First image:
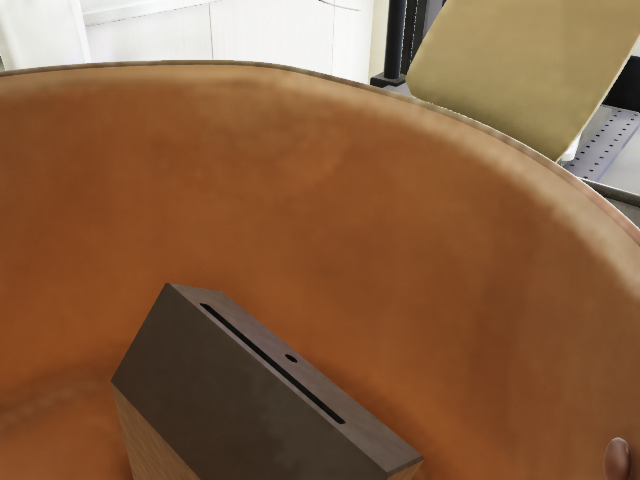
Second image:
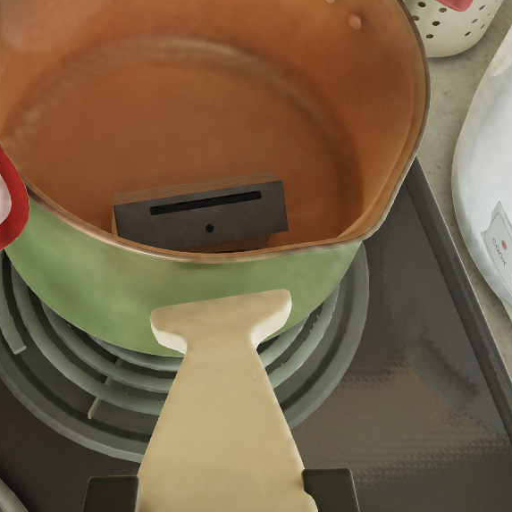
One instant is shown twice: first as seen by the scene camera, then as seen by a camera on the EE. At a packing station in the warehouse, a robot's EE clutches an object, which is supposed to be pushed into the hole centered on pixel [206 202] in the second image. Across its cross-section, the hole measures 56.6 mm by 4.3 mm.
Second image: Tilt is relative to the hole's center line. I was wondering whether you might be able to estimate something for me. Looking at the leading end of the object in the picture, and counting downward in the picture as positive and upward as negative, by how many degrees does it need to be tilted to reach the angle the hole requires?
-8.9°
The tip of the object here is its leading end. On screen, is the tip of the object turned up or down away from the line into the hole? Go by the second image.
down
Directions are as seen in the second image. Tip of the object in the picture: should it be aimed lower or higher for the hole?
higher
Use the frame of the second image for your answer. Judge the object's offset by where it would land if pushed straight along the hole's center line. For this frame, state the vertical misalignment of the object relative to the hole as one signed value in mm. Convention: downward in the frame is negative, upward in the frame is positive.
-26.5 mm
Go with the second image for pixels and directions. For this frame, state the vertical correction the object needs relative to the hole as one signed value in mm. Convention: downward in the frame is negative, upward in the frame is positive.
+26.5 mm
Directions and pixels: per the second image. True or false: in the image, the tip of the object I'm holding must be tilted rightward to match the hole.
False
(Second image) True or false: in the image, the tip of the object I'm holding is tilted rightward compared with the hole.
True
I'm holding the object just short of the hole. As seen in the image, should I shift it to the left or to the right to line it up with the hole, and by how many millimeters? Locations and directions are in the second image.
To the right, 1.5 mm
